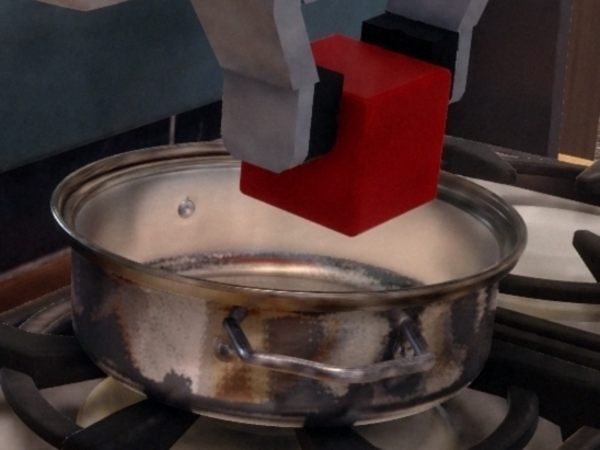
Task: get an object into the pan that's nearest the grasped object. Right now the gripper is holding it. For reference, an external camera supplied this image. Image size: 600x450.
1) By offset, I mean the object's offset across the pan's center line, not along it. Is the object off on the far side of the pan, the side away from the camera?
No
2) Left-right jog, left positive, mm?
9.9 mm
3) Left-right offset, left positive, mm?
-9.9 mm
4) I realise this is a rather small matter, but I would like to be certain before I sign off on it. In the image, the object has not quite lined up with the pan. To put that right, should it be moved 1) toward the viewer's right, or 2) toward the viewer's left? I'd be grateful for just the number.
2
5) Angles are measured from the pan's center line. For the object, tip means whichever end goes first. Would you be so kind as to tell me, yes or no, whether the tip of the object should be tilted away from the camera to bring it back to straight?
No
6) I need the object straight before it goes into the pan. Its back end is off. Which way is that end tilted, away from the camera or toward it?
Toward the camera.
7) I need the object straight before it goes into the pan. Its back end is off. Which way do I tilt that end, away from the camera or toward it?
Away from the camera.
